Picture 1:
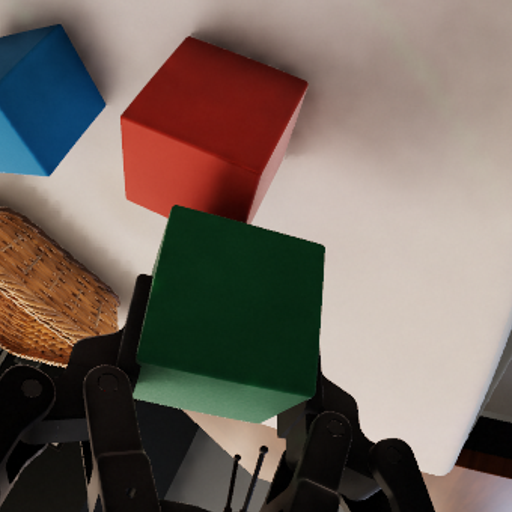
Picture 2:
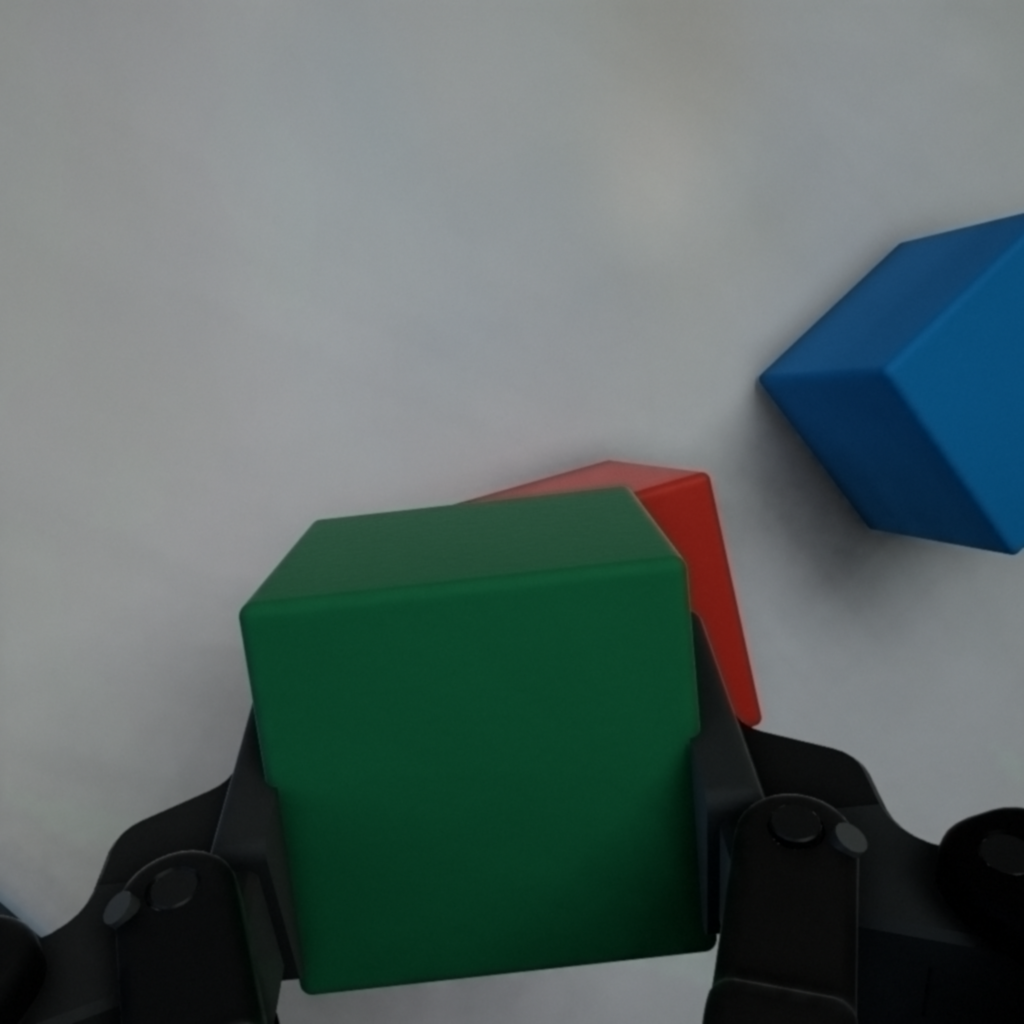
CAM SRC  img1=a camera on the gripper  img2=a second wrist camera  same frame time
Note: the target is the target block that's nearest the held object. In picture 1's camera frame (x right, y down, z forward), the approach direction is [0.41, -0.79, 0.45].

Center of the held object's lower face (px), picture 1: (231, 258)
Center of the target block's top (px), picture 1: (182, 189)
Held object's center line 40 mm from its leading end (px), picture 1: (213, 368)
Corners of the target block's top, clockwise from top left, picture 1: (117, 115), (260, 175), (237, 251), (124, 200)
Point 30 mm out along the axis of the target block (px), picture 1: (141, 257)
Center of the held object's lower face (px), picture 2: (488, 649)
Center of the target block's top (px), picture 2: (617, 640)
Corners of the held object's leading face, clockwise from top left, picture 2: (310, 518), (630, 483), (656, 773), (354, 806)
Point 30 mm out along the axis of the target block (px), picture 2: (690, 682)
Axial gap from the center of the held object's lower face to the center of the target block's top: 11.9 mm
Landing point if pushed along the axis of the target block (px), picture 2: (470, 634)
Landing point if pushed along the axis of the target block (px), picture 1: (244, 232)
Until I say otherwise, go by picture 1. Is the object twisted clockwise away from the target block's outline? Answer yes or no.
Yes
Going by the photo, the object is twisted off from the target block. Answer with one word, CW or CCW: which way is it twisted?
CW
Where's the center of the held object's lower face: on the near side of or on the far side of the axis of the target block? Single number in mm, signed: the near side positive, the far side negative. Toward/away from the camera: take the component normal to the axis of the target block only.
-4.9
